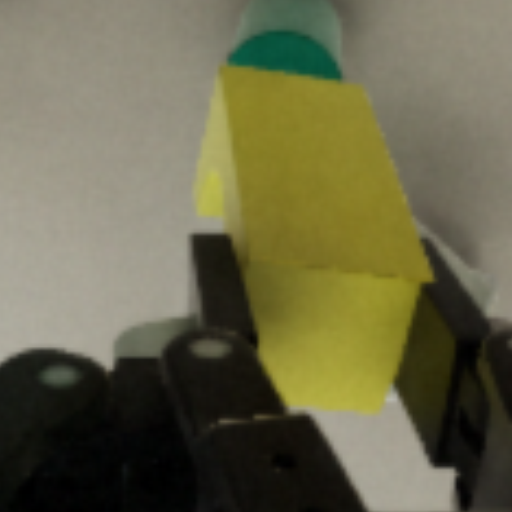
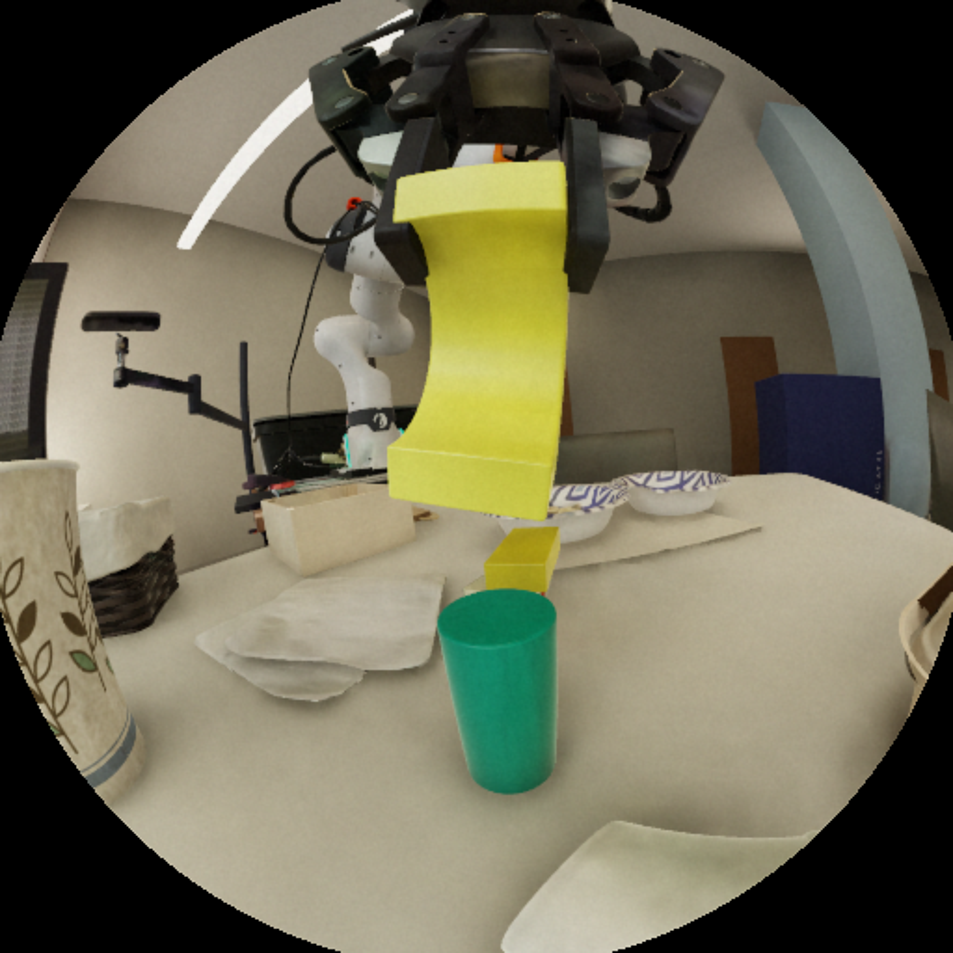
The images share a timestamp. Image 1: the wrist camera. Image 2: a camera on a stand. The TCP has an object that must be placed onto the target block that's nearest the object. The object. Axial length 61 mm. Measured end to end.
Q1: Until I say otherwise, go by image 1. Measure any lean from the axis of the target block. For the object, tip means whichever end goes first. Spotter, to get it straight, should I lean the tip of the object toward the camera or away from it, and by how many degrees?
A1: Away from the camera, 11.2°
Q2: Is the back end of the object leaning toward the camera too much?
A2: No
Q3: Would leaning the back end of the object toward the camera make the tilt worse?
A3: No
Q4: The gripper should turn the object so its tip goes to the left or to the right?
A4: So the tip goes to the right.
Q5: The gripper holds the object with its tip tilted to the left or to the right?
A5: The tip is tilted to the left.
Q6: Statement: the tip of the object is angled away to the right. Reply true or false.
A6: false
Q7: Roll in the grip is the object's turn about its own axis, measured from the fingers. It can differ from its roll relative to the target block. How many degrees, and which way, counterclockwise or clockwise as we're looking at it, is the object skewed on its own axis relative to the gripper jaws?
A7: 7.4 degrees clockwise
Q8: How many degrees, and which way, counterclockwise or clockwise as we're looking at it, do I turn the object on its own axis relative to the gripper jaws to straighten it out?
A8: 7.4 degrees counterclockwise
